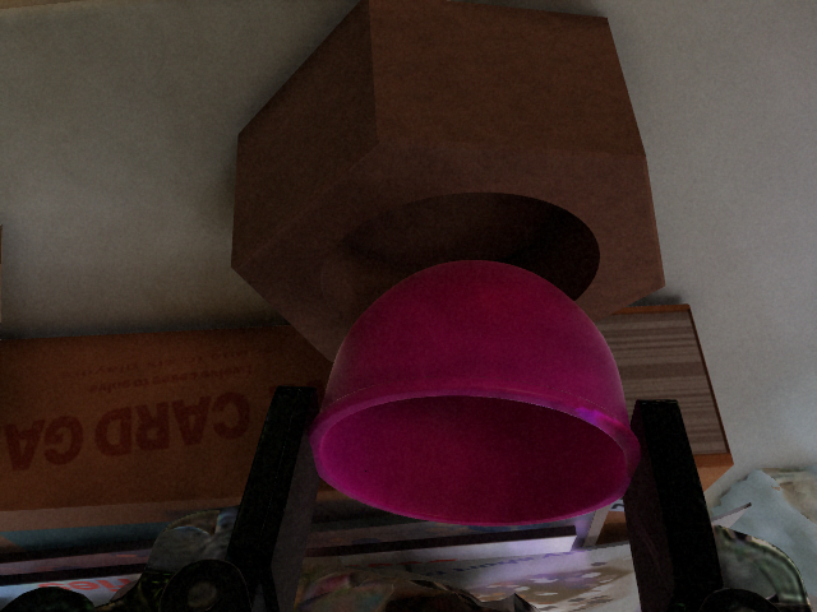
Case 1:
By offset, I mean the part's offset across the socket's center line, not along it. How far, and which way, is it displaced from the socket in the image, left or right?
3 mm right

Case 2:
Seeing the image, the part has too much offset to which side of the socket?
The right

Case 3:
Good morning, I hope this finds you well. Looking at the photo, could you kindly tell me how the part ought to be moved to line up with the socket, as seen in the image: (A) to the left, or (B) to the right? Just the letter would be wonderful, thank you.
A

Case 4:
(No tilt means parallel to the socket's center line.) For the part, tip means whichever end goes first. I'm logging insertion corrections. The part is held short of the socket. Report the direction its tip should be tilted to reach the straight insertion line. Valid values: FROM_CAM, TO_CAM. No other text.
TO_CAM

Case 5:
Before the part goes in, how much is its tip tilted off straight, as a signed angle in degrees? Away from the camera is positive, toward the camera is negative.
+5°

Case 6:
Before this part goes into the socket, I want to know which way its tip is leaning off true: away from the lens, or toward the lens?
Away from the lens

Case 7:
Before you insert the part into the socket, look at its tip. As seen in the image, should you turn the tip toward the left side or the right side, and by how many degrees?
The left side, 8 degrees

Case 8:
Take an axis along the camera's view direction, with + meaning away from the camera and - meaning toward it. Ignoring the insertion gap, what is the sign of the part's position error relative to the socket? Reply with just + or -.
+

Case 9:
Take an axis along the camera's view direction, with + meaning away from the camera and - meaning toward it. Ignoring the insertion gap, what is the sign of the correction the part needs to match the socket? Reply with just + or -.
-

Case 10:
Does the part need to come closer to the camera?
Yes.
